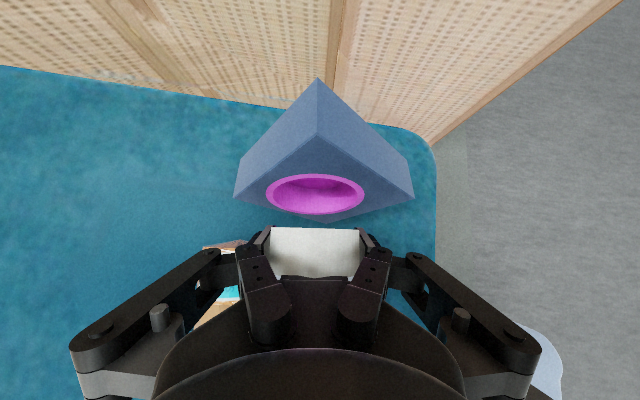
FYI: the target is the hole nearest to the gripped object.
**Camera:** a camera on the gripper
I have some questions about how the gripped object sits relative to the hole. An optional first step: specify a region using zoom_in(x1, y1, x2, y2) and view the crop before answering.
zoom_in(250, 130, 400, 280)
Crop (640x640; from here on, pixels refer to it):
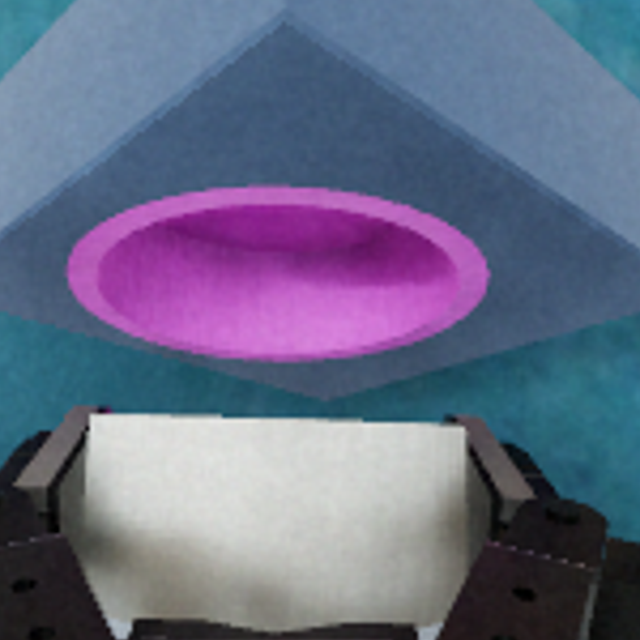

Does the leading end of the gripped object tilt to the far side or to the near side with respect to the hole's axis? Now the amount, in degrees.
near side, 14°

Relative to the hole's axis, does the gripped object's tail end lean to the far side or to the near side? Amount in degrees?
far side, 14°

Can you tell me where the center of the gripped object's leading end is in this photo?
[279, 421]

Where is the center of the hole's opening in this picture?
[278, 294]

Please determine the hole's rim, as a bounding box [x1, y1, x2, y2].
[96, 204, 459, 353]

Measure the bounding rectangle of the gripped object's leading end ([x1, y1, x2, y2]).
[90, 415, 466, 427]

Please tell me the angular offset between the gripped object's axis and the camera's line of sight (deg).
89°

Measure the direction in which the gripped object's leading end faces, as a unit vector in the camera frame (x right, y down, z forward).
[0.03, -0.99, 0.16]

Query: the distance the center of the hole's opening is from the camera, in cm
14.8 cm

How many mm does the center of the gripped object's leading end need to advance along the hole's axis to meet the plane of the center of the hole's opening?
22.9 mm

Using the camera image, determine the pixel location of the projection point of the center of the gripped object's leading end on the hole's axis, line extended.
[276, 415]

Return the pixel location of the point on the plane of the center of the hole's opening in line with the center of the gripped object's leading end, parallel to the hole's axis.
[280, 302]

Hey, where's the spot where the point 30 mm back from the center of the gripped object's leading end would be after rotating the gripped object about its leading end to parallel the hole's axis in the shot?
[276, 602]

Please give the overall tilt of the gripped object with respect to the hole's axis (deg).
14°
